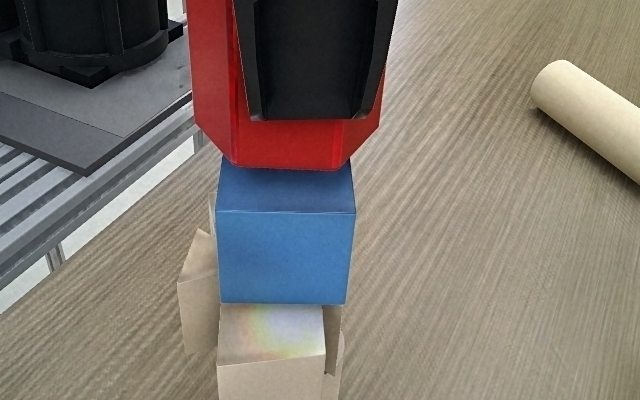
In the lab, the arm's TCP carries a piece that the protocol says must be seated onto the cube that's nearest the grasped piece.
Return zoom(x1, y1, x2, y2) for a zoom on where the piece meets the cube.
zoom(170, 10, 410, 250)
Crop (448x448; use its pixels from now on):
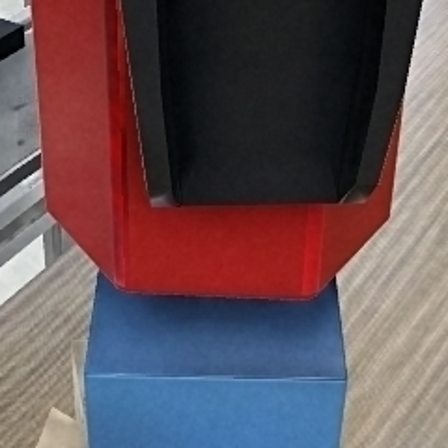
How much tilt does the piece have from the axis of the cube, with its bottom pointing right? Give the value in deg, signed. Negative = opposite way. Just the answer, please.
0.4
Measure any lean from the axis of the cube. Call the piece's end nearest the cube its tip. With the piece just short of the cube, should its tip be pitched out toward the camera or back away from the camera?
Back away from the camera
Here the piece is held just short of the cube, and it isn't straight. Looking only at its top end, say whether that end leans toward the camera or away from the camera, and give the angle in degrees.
Away from the camera, 3.3°
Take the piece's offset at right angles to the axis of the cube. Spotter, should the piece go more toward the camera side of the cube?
Yes
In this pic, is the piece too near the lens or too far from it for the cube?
Too far
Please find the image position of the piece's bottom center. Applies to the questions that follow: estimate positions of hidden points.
(218, 215)
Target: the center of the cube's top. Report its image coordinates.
(217, 299)
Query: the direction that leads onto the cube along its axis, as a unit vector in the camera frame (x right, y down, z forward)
[-0.06, 0.77, 0.64]
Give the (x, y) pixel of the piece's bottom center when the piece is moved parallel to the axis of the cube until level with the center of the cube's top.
(217, 240)
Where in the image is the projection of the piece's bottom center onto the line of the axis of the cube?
(218, 273)
